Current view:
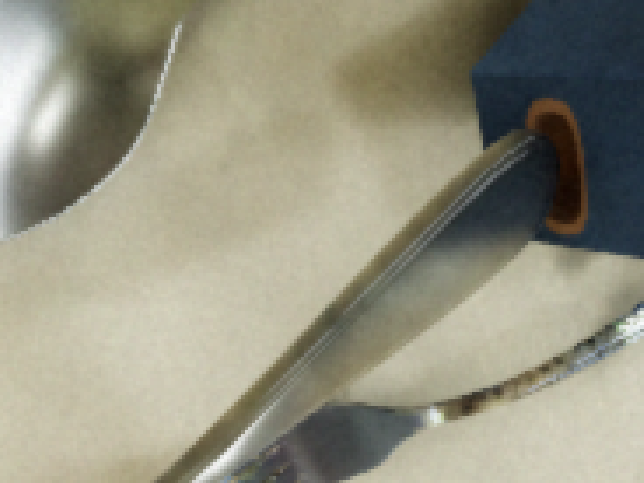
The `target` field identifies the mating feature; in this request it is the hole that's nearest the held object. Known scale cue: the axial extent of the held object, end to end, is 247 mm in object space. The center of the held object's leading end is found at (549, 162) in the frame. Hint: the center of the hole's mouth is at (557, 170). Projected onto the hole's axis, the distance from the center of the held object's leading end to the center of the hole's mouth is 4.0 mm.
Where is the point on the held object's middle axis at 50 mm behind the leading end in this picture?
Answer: (349, 341)

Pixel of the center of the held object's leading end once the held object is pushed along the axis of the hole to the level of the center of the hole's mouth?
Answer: (562, 146)

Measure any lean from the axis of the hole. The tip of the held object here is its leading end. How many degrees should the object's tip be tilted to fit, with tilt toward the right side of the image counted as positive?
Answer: -7°

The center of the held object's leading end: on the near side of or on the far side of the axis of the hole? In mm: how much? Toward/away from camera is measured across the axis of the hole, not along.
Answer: near side, 5.3 mm

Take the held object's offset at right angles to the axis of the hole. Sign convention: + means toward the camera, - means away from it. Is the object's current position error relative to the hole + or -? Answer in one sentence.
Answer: The error is +.
